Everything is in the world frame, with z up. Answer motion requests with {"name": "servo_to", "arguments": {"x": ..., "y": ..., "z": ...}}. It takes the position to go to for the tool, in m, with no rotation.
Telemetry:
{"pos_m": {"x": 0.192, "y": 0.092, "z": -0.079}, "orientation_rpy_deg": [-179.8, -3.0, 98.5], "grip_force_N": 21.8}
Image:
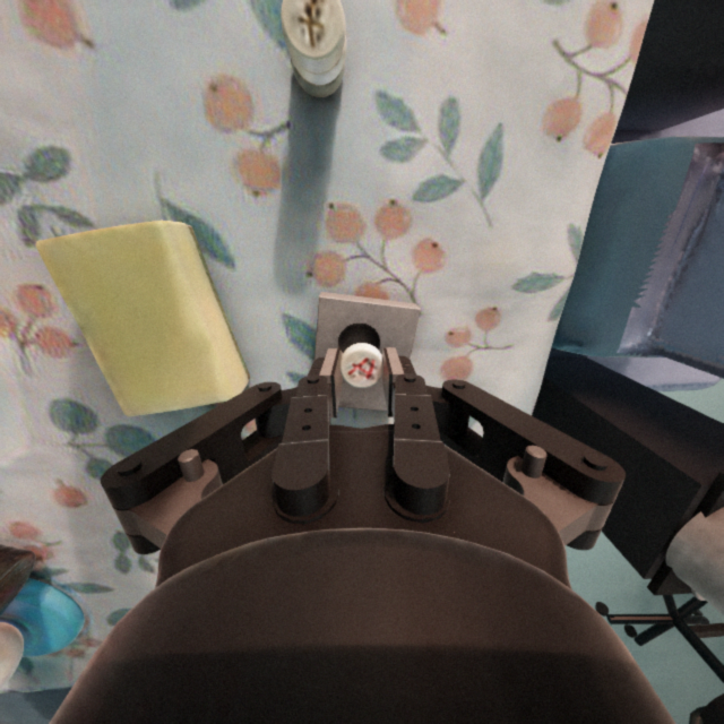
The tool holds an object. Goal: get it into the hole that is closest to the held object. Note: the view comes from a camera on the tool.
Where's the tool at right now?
{"x": 0.192, "y": 0.092, "z": -0.079}

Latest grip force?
21.8 N

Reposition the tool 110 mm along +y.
{"name": "servo_to", "arguments": {"x": 0.192, "y": 0.202, "z": -0.079}}
